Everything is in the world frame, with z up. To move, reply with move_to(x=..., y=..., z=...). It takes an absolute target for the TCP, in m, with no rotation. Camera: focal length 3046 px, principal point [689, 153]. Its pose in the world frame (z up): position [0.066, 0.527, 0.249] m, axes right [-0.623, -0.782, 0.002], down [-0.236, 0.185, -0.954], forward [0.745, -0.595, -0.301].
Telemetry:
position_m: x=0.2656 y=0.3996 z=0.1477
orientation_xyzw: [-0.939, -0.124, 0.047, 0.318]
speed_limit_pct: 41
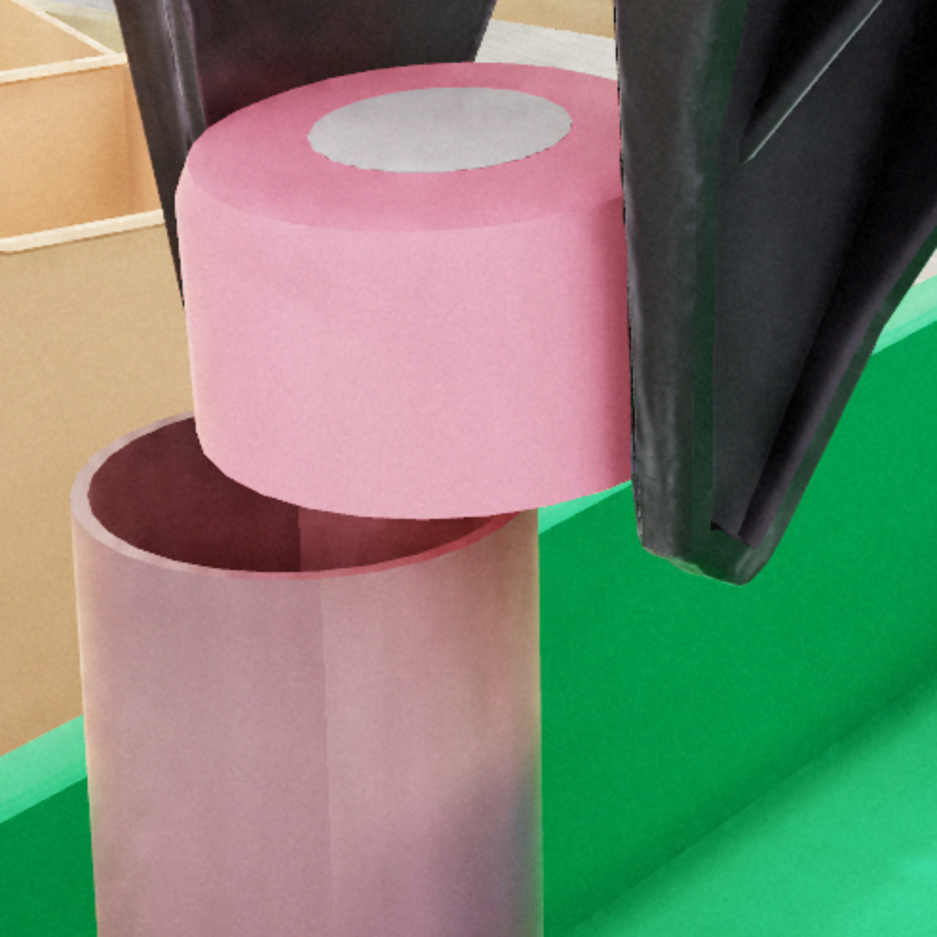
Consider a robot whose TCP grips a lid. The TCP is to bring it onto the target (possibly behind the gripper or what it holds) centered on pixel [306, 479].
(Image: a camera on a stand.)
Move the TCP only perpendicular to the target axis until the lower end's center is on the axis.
move_to(x=0.2804, y=0.4061, z=0.1477)
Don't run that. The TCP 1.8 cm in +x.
move_to(x=0.2836, y=0.3996, z=0.1477)
